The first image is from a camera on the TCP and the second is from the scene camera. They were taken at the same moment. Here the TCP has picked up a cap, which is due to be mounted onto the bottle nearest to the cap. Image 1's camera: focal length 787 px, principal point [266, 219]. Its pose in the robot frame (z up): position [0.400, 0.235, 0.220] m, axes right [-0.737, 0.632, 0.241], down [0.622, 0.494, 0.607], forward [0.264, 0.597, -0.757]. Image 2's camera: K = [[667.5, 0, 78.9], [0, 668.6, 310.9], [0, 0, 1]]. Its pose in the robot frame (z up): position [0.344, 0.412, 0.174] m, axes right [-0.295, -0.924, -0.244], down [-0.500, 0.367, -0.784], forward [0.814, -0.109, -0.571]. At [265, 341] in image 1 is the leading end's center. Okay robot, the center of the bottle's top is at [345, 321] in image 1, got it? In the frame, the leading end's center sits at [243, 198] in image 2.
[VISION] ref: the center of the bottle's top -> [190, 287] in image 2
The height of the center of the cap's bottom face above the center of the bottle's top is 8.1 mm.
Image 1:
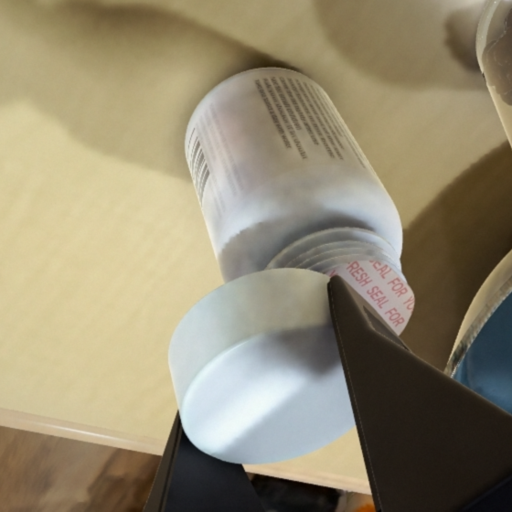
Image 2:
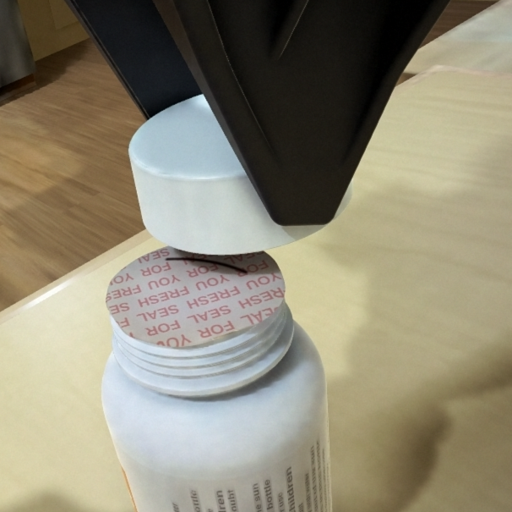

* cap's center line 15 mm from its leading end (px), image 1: [283, 393]
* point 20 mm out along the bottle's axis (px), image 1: [373, 384]
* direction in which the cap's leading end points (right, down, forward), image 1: [-0.25, -0.61, 0.76]
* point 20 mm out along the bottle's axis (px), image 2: [174, 202]
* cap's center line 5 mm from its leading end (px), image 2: [240, 177]
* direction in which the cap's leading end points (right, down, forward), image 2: [0.25, 0.78, 0.57]
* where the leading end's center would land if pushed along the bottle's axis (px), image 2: [246, 230]
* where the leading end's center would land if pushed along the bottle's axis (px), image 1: [257, 316]

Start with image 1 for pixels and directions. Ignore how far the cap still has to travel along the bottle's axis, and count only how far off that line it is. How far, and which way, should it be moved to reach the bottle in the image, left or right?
19 mm right

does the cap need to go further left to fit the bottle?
no

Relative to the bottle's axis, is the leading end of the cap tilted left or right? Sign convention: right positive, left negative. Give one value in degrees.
0

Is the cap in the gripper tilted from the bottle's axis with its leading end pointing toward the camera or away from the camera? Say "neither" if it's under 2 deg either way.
neither

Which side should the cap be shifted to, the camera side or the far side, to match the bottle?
The far side, 13 mm.
